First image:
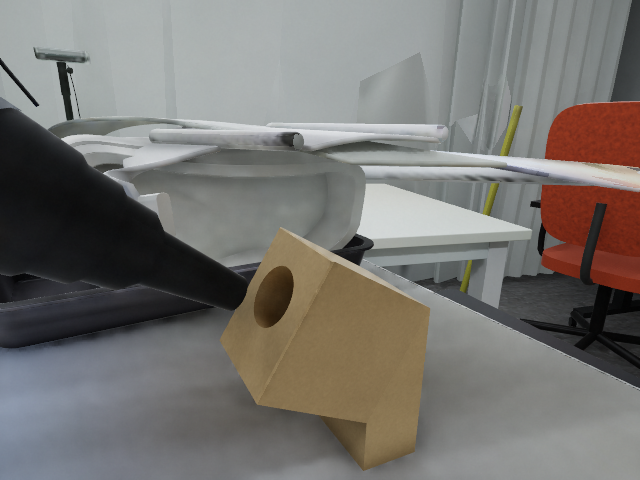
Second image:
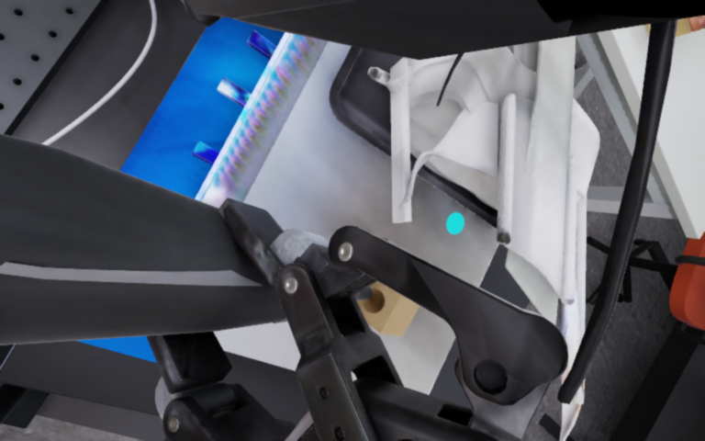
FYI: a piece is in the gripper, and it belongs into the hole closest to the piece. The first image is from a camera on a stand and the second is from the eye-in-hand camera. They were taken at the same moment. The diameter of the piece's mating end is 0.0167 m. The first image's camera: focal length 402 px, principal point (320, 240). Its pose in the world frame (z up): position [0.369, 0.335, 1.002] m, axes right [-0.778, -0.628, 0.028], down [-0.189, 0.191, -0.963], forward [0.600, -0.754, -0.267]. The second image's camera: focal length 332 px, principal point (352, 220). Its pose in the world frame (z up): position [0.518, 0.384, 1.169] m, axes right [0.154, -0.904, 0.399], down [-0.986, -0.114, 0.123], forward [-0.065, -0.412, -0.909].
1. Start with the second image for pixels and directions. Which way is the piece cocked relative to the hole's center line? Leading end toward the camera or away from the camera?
away
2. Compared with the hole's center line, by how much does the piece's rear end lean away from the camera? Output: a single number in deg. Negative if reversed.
-3.2
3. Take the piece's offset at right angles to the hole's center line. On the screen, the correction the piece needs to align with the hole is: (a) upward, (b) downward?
(b) downward
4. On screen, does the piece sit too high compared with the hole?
Yes
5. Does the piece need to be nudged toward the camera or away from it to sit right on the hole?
Toward it
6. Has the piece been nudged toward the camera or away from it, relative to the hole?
Away from it
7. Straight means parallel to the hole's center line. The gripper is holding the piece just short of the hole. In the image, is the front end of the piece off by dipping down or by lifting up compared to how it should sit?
up
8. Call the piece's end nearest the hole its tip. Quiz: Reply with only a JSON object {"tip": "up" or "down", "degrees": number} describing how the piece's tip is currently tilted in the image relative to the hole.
{"tip": "up", "degrees": 4.0}
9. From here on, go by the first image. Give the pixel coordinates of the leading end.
(235, 293)
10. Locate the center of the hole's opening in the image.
(272, 296)
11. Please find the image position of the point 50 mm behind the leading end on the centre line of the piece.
(37, 208)
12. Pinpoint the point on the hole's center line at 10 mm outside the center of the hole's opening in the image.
(243, 285)
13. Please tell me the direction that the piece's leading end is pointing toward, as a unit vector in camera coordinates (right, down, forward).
[0.66, 0.42, 0.62]
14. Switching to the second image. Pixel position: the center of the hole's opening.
(373, 300)
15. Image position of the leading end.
(366, 292)
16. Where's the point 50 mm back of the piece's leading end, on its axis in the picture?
(330, 287)
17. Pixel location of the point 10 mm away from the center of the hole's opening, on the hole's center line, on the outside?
(367, 299)
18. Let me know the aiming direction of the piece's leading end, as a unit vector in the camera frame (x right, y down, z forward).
[0.47, 0.25, 0.85]
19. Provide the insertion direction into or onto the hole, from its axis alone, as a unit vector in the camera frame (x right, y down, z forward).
[0.50, 0.32, 0.81]
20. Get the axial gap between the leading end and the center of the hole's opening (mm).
9 mm
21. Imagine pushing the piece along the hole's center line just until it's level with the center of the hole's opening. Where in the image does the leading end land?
(371, 294)
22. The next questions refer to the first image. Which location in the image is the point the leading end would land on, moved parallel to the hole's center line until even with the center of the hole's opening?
(262, 302)
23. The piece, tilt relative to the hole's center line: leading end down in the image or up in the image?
down
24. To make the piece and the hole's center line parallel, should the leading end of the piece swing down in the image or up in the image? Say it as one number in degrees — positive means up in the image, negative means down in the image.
3.3
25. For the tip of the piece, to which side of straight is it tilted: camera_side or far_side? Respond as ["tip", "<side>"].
["tip", "far_side"]
